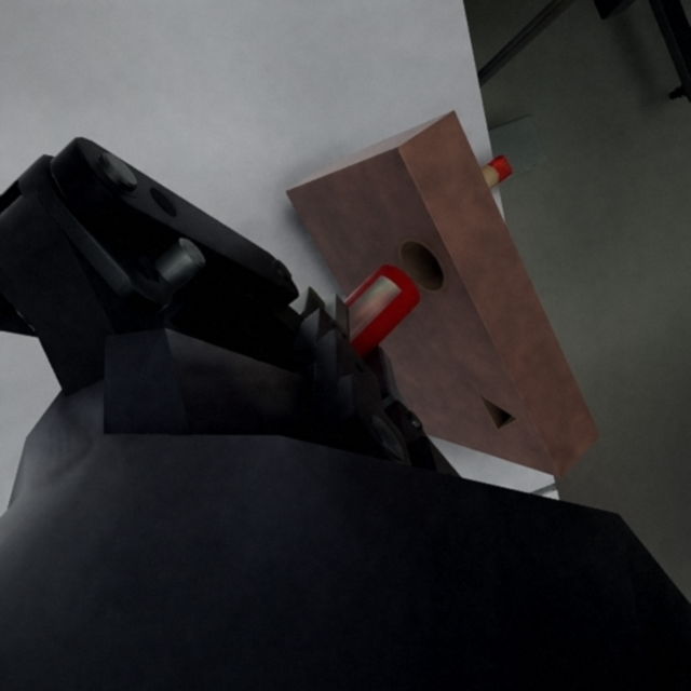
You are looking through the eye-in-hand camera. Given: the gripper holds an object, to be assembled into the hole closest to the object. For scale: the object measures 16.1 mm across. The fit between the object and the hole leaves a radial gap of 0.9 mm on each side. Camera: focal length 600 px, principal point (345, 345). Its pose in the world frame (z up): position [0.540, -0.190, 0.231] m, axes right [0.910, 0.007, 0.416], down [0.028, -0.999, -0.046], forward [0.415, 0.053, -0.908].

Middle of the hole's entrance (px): (421, 266)
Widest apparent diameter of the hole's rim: 57 px
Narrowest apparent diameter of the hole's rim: 31 px
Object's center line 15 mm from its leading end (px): (367, 317)
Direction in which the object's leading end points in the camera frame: [0.66, -0.67, 0.34]
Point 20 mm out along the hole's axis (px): (376, 301)
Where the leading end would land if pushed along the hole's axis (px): (425, 264)
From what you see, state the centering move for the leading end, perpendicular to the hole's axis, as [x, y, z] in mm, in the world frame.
[0.1, -0.2, -2.3]
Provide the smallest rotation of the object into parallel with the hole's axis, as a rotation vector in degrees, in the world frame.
[0, 0, -6]
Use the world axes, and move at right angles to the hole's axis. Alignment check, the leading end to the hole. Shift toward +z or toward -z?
-z
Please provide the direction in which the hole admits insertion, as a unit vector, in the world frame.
[0.80, 0.60, 0.00]
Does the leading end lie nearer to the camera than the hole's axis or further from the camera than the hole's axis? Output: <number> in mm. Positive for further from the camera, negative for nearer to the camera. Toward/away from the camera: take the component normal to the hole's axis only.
-2.2
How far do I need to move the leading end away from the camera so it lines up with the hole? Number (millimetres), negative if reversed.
2.2
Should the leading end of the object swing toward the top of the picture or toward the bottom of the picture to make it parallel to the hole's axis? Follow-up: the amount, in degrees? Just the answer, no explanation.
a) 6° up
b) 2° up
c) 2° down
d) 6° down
d
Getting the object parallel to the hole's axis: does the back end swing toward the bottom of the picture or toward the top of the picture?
Up
